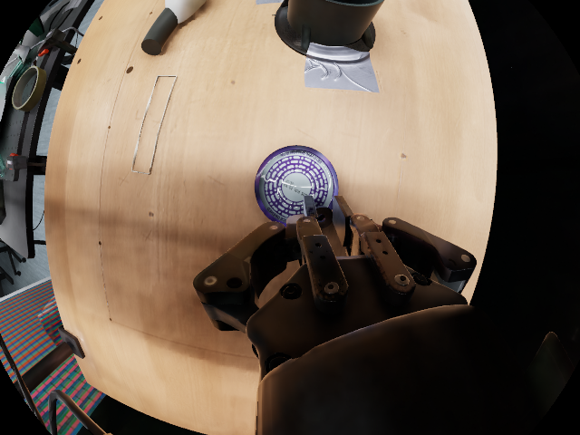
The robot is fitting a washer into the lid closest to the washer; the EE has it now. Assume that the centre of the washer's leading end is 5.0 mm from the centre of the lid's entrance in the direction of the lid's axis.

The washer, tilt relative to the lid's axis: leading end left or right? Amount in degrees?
Can't tell exactly from this view: probably between 22° left and 65° right. I'd look again from closer, or from another side.

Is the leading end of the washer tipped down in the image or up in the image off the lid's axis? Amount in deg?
Hard to tell from this view: probably between 100° up and 13° up. I'd look again from closer, or from another side.

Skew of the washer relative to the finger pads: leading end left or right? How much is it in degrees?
Hard to tell from this view: probably between 74° left and 13° right. I'd look again from closer, or from another side.

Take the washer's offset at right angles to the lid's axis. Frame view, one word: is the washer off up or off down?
down

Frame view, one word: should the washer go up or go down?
up
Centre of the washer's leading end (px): (320, 216)
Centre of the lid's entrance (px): (296, 187)
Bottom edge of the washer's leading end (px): (319, 227)
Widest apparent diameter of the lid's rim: 75 px
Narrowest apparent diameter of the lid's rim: 75 px
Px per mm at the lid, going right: 1.3
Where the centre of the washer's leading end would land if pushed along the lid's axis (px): (319, 216)
